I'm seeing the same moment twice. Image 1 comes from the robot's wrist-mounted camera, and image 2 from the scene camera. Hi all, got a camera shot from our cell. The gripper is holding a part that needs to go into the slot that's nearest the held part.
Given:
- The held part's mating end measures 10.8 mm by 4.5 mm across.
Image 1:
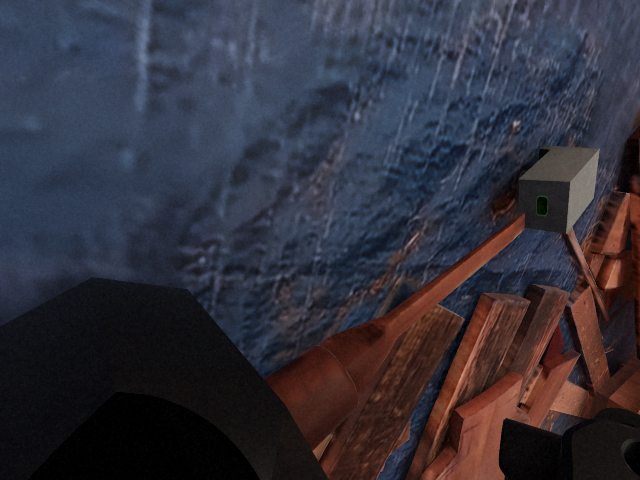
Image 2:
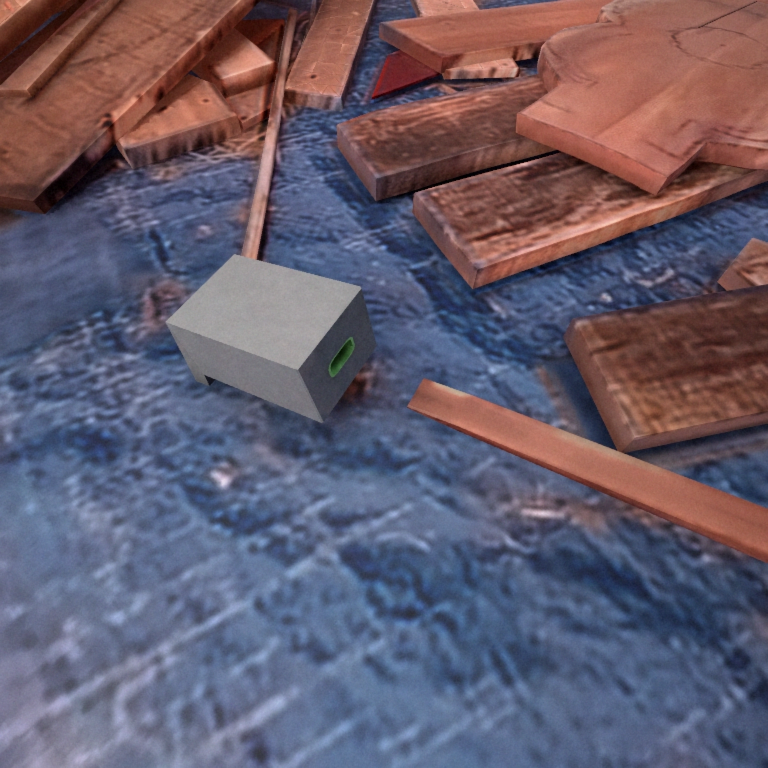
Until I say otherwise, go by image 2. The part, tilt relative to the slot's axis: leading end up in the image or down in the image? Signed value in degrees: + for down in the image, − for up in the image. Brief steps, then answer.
Leading end at [415, 392]
50 mm back along its center line: [603, 471]
If it were straight, that would be at [610, 459]
The difference has a component of 14.0 px down in the image
At about 4.29 px/mm, that's 14.0 / 4.29 = 3.3 mm
Its tail end leans asin(3.3 / 50) = 4° that way, so its leading end points up in the image
=> -4
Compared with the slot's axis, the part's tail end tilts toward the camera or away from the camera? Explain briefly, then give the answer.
If it were straight, the part would be seen about 69° from end-on
It's seen about 77° from end-on
Its tail end leans 77 - 69 = 8° away from the camera, so its leading end points toward the camera
=> Away
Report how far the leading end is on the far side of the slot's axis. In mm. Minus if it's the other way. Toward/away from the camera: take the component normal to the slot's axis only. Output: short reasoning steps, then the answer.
Image 2: leading end at [415, 392], slot at [341, 357]
Image 1: leading end at [524, 221], slot at [542, 205]
Let g be the gap along the axis, d the offset away from image 2's camera, and s the offset downward in image 2
s ≈ 2.8 mm
In image 2 it looks 21.7 mm out along the axis: 0.86 g + 0.5 d - 0.01 s = 21.7
In image 1 it looks 11.1 mm out along the axis: 0.52 g + 0.76 d - 0.38 s = 11.1
Solving: g = 26.5 mm, d = -2.1 mm
=> -2.1
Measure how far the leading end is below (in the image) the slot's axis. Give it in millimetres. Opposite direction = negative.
2.8
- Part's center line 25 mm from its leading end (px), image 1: [496, 242]
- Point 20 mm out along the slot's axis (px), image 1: [528, 221]
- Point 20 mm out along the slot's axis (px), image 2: [401, 376]
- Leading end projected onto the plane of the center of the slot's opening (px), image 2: [335, 364]
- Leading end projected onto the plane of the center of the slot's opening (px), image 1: [542, 200]
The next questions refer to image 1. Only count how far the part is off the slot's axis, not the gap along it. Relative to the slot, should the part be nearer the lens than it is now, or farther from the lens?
Farther
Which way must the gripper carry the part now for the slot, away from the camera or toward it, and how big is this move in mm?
Away from the camera, 3.2 mm.
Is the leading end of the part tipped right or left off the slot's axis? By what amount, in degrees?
7° right
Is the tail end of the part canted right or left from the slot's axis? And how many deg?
7° left
